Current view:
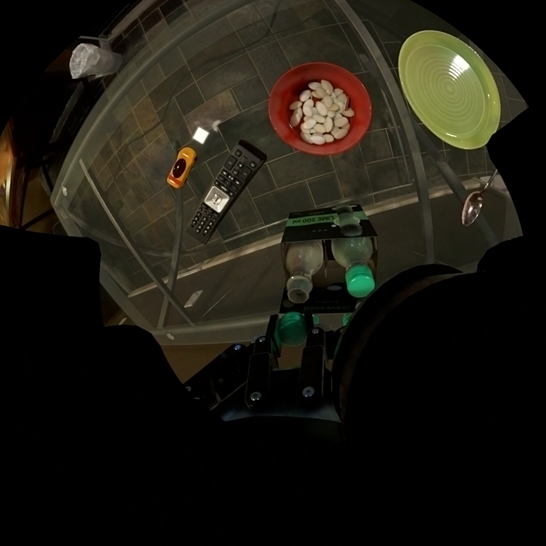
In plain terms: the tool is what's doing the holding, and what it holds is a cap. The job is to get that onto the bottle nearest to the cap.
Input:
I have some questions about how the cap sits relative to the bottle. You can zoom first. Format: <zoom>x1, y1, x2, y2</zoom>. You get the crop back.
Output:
<zoom>250, 260, 350, 360</zoom>
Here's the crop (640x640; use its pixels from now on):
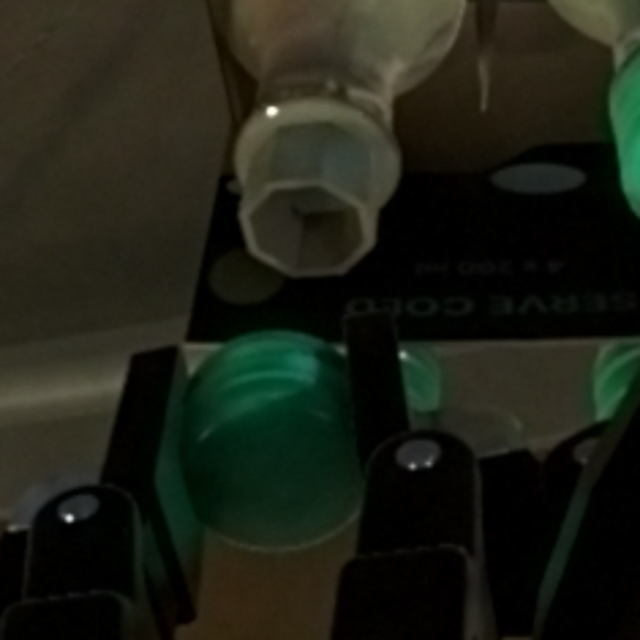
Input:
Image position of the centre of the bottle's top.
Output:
(306, 229)
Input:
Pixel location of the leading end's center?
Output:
(275, 408)
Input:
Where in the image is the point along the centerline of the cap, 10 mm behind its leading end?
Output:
(274, 450)
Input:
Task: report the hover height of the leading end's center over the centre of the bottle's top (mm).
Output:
28
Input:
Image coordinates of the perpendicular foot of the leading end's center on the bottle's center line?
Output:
(285, 370)
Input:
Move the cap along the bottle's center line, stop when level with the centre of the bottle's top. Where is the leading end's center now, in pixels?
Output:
(297, 267)
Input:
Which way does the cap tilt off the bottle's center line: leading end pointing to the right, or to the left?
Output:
left
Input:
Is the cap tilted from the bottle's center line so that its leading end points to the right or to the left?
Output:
left
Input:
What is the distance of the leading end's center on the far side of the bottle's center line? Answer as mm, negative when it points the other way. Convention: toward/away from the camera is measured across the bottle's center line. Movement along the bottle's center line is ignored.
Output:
8
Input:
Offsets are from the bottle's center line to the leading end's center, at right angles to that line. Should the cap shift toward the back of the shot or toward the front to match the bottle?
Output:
Toward the front
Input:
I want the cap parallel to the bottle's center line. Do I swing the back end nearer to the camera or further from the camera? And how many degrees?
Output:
17° further
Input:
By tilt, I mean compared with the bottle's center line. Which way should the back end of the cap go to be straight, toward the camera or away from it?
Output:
Away from the camera, by 17°.
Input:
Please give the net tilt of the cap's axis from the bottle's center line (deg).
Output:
17
